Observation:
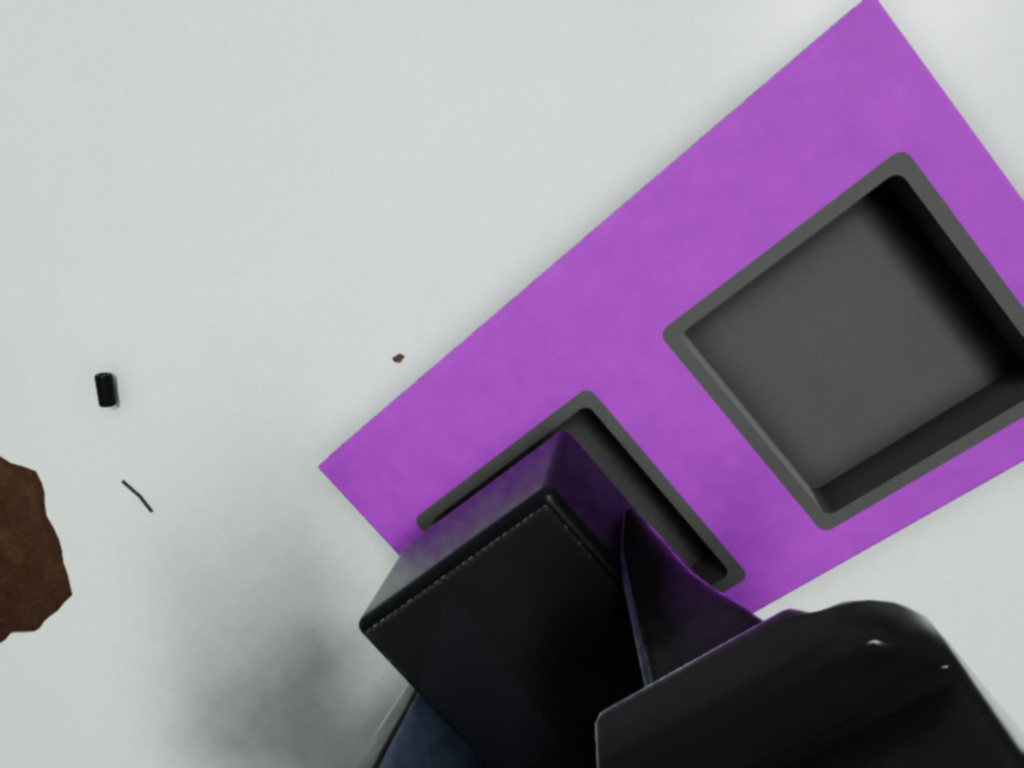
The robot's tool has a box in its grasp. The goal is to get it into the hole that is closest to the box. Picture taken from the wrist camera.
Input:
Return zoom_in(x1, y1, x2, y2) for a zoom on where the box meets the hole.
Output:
zoom_in(240, 120, 860, 740)
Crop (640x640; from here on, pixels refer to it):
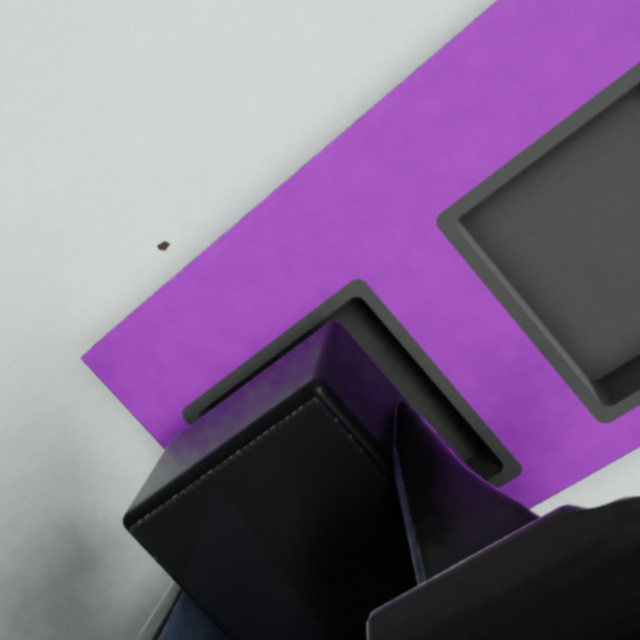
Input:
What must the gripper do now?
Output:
Move the box 3 mm right and 2 mm away from the camera. Then guide it straight in.
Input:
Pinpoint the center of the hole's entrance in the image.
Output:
(345, 441)
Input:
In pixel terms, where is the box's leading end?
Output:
(325, 466)
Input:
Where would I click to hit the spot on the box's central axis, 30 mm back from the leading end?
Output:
(305, 561)
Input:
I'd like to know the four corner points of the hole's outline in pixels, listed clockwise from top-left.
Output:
(195, 415), (357, 293), (507, 468), (335, 570)
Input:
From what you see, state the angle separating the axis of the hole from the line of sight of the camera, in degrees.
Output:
31 degrees
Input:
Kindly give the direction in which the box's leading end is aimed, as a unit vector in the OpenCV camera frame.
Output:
[0.17, -0.29, 0.94]
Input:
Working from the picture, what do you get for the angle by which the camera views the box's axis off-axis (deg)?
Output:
33 degrees
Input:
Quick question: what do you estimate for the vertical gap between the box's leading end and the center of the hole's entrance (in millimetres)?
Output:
14 mm
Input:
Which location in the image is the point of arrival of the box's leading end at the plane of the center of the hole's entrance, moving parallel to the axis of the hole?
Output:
(332, 432)
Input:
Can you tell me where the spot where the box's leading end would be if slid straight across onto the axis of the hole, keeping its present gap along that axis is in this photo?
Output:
(339, 476)
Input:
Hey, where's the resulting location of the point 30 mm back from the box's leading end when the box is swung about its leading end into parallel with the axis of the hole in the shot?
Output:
(304, 562)
